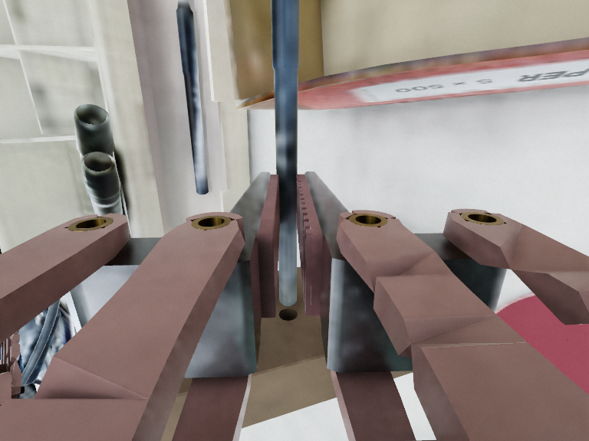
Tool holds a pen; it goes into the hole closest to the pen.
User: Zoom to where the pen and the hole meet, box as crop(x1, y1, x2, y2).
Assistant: crop(250, 230, 360, 340)
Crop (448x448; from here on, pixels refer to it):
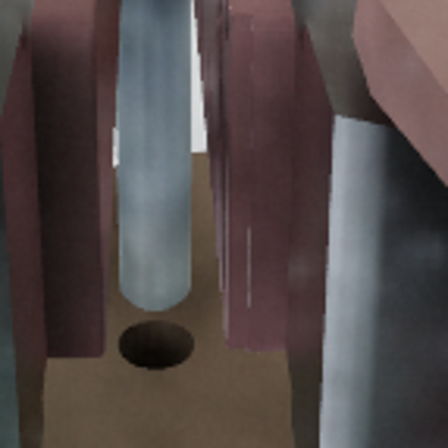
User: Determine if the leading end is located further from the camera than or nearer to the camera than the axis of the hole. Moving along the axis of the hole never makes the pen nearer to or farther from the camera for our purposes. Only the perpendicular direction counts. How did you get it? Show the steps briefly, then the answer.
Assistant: Leading end at (155, 292), hole at (156, 344)
Gap along the axis ≈ 5.0 mm
Pushed straight in, it lands at (155, 330)
Its miss has a component of 14.1 px further from the camera
Scale that way ≈ 5.71 px/mm
Offset = 14.1 / 5.71 = 2.5 mm
Answer: further
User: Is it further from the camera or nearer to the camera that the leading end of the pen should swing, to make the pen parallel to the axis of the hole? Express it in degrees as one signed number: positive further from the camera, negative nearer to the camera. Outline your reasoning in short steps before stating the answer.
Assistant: Leading end at (155, 292)
30 mm back along its center line: (153, 54)
If it were straight, that would be at (156, 44)
The difference has a component of 9.2 px nearer to the camera
At about 4.08 px/mm, that's 9.2 / 4.08 = 2.3 mm
Its back end leans asin(2.3 / 30) = 4° that way, so its leading end points further from the camera
Answer: -4
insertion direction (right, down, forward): [-0.01, 0.94, 0.35]
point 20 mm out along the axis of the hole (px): (156, 185)
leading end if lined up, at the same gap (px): (156, 306)
